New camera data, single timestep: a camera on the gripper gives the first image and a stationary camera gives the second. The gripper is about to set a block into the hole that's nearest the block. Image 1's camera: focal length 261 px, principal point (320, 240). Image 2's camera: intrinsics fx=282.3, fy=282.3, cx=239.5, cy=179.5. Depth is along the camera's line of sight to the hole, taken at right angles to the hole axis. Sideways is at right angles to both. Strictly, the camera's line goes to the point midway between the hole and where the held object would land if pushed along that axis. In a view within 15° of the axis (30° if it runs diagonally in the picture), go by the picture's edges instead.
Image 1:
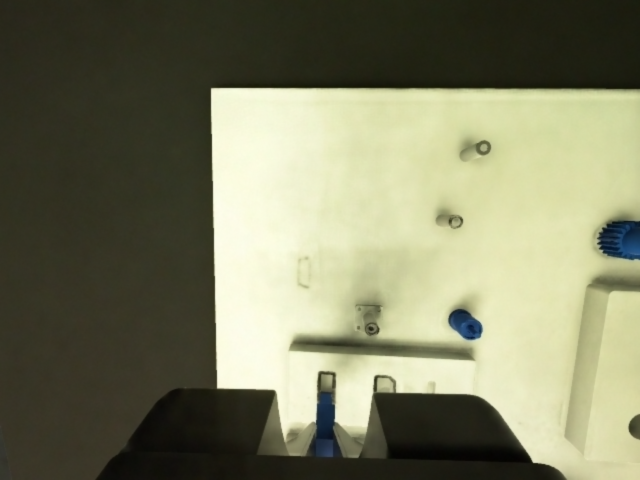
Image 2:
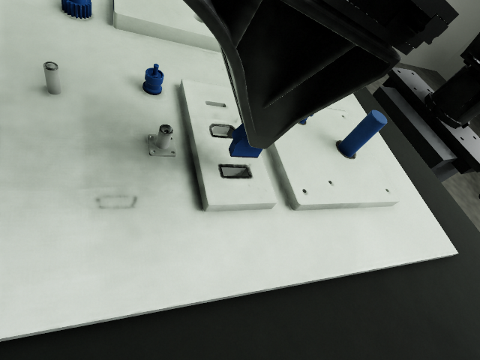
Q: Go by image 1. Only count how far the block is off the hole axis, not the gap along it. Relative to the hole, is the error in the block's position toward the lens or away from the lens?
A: Toward the lens
